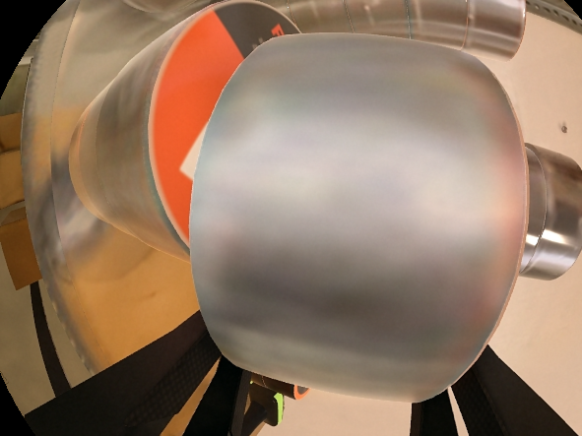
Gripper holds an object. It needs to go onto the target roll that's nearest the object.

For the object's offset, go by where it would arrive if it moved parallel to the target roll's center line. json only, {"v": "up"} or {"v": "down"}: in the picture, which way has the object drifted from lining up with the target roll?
{"v": "down"}
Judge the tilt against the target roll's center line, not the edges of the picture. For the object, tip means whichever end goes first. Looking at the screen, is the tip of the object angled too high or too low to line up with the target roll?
Too high
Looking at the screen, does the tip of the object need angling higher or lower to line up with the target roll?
Lower
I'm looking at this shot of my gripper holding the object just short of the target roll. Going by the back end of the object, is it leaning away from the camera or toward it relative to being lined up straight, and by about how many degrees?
Away from the camera, 10°
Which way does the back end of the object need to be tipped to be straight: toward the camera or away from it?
The back end needs to be tipped toward the camera.
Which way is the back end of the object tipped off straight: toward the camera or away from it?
The back end is tipped away from the camera.
